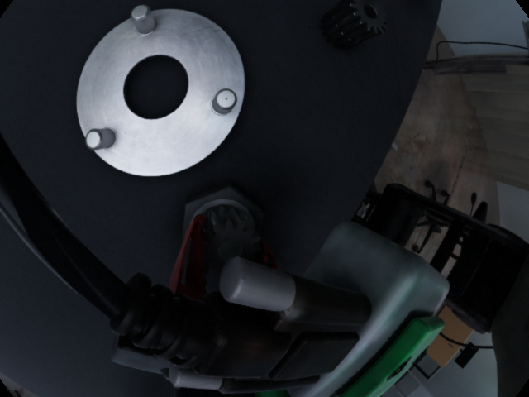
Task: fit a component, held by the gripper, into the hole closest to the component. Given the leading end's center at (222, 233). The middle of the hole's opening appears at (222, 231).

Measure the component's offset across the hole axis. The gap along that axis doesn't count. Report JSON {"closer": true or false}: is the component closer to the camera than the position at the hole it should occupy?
{"closer": true}
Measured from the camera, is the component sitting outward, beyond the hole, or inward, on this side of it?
Inward
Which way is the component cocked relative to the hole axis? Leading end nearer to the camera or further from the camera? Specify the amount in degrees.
3° nearer
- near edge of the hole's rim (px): (215, 205)
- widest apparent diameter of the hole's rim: 56 px
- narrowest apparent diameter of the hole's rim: 51 px
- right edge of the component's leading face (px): (250, 225)
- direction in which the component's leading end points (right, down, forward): [-0.35, -0.30, 0.89]
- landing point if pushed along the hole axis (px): (221, 228)
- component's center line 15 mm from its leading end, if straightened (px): (225, 242)
